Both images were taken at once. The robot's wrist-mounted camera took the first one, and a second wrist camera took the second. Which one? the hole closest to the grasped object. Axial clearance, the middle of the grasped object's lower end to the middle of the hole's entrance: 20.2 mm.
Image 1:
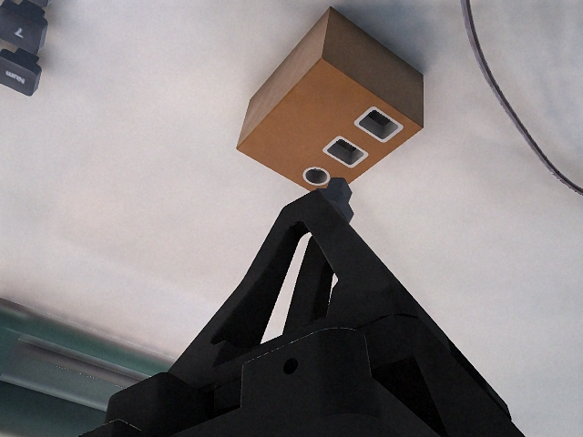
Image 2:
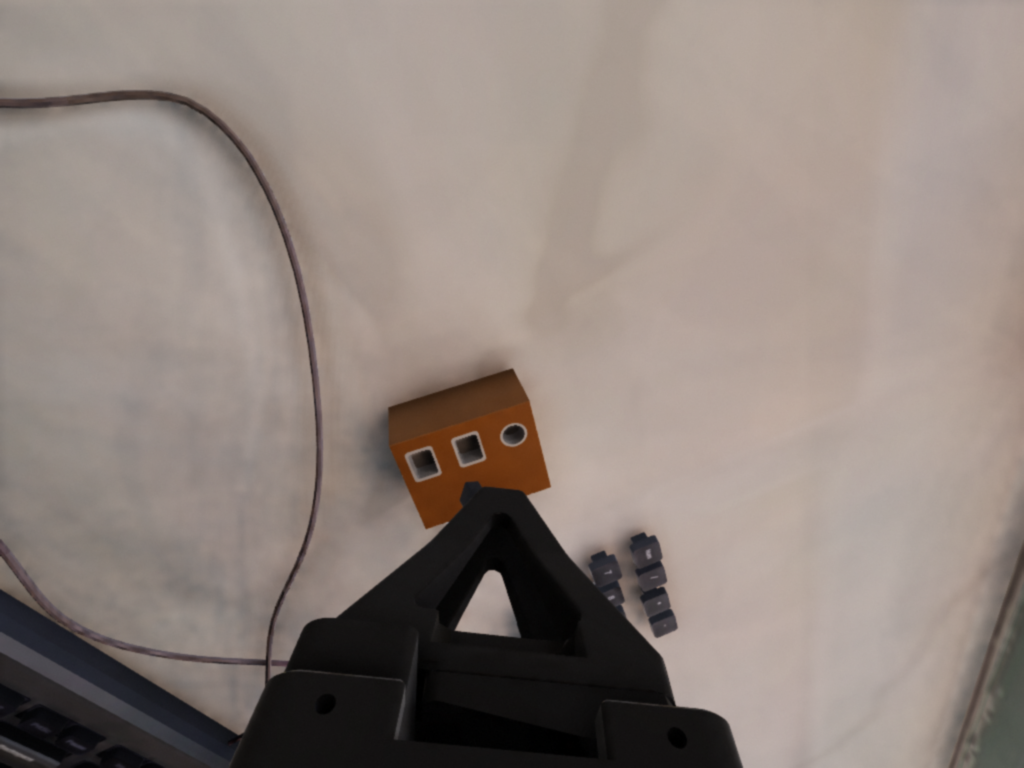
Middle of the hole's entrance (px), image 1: (345, 152)
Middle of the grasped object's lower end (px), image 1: (341, 185)
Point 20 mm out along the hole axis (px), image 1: (340, 193)
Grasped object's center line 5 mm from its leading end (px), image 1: (336, 197)
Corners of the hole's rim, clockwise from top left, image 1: (325, 150), (340, 138), (365, 154), (350, 165)
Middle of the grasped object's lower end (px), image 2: (469, 491)
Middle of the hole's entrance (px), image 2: (468, 449)
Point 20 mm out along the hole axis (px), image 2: (477, 482)
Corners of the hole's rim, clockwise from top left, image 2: (453, 441), (475, 433), (483, 457), (462, 464)
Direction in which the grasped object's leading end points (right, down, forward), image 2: [-0.45, -0.48, 0.76]
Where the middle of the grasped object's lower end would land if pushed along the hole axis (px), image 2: (461, 457)
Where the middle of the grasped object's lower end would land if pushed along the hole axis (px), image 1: (346, 143)

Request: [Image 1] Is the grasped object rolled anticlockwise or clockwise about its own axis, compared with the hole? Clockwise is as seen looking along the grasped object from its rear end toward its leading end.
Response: Clockwise

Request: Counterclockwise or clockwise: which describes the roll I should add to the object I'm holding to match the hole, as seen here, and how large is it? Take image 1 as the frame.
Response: Counterclockwise, 31°.

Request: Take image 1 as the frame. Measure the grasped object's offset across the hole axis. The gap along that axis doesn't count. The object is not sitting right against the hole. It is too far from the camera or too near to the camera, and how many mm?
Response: Too near to the camera, by 4.5 mm.

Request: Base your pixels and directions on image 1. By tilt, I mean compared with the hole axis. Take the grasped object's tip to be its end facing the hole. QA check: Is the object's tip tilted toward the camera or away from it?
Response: The tip is tilted 6° toward the camera.

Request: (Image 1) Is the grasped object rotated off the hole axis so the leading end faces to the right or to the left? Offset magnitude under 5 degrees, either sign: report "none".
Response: Right

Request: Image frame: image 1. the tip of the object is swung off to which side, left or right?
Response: right

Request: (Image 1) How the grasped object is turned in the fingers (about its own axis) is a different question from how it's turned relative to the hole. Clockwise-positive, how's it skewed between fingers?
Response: +12°

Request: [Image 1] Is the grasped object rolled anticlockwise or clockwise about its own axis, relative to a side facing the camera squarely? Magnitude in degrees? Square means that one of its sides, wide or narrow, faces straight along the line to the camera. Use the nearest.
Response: 34 degrees anticlockwise
